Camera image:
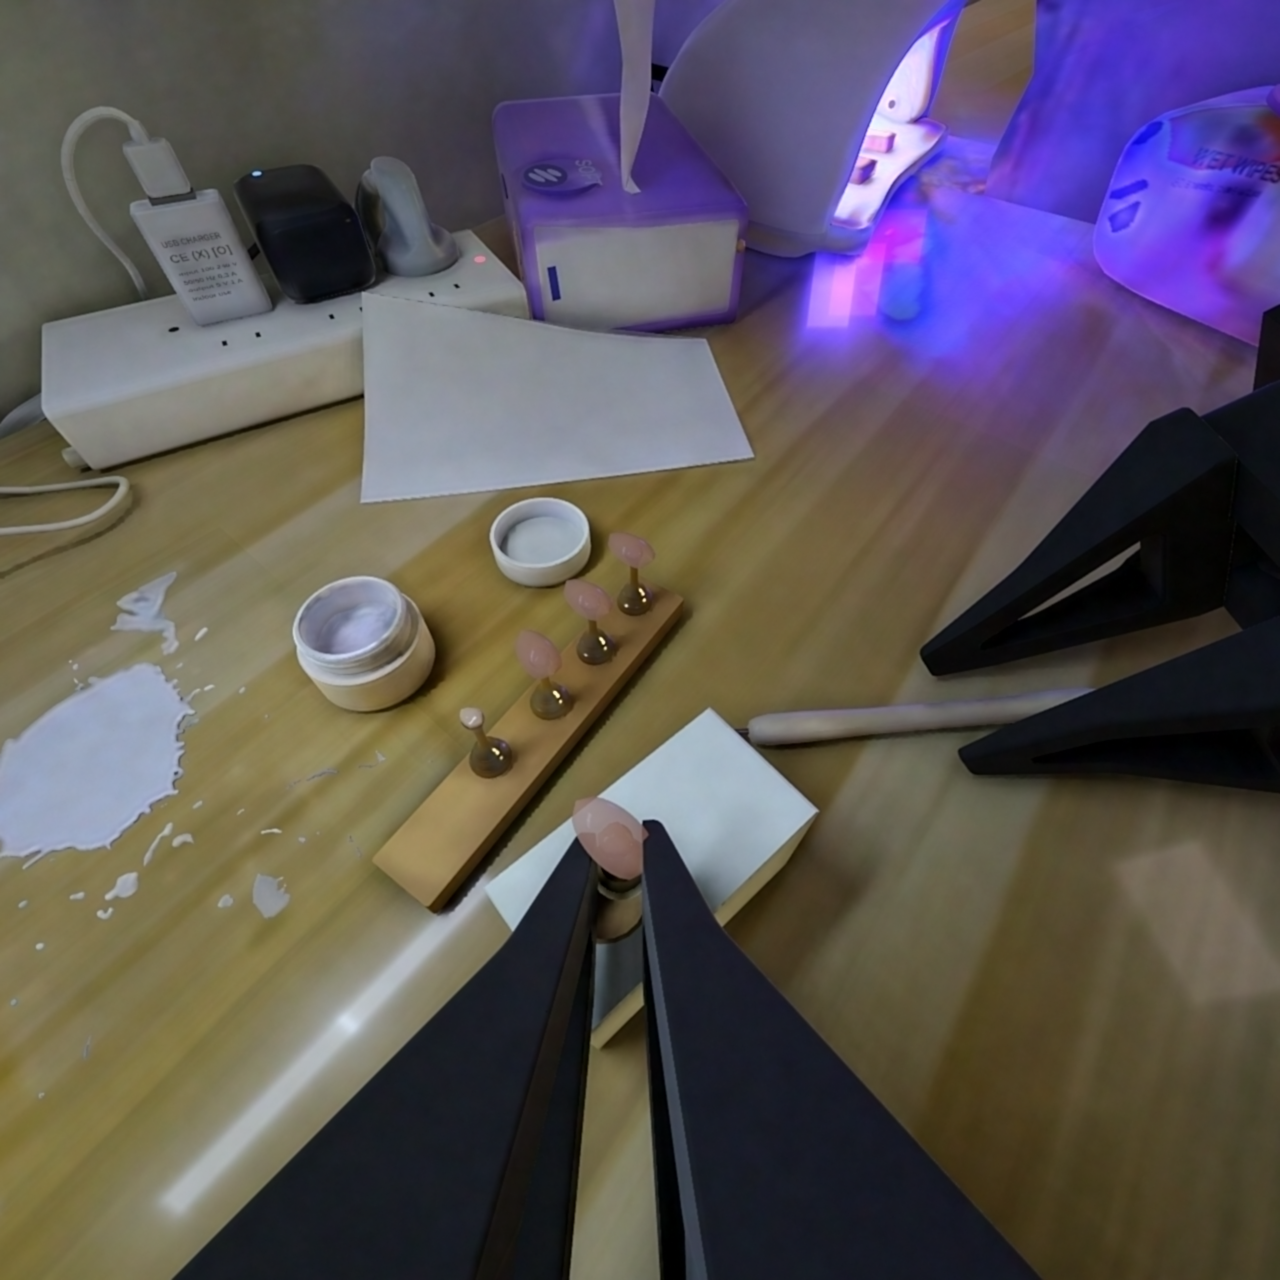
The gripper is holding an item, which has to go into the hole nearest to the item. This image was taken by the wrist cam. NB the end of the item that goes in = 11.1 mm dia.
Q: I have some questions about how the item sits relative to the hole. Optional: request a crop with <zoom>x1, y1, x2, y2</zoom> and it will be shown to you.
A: <zoom>490, 700, 740, 950</zoom>
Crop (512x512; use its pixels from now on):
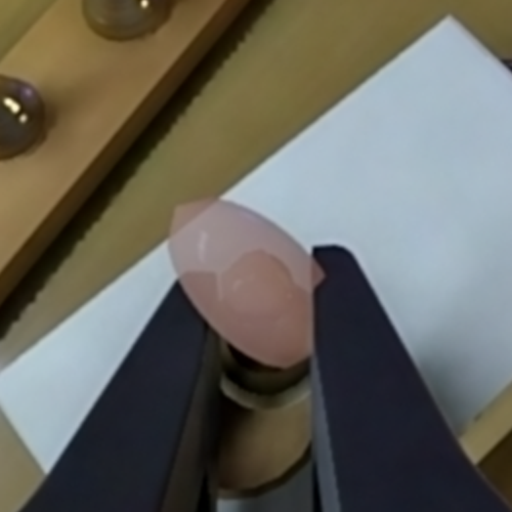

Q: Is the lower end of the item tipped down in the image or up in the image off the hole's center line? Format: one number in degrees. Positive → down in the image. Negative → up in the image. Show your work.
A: Lower end at [268, 344]
20 mm back along its center line: [259, 296]
If it were straight, that would be at [261, 271]
The difference has a component of 24.0 px down in the image
At about 12.9 px/mm, that's 24.0 / 12.9 = 1.9 mm
Its rear end leans asin(1.9 / 20) = 5° that way, so its lower end points up in the image
=> -5

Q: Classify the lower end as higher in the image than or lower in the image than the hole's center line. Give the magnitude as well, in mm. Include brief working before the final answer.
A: Lower end at [268, 344], hole at [235, 396]
Gap along the axis ≈ 3.1 mm
Pushed straight in, it lands at [269, 354]
Its miss has a component of 41.9 px up in the image
Scale that way ≈ 11.33 px/mm
Offset = 41.9 / 11.33 = 3.7 mm
=> Higher, 3.7 mm

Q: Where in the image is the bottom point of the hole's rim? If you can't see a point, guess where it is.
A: [232, 490]

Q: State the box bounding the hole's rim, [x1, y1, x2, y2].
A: [150, 310, 320, 488]

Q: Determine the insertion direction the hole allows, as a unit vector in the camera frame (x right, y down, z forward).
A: [0.00, 0.58, 0.81]

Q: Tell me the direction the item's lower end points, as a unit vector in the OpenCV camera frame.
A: [0.01, 0.51, 0.86]

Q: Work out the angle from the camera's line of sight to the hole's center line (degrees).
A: 14°

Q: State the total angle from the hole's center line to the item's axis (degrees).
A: 5°
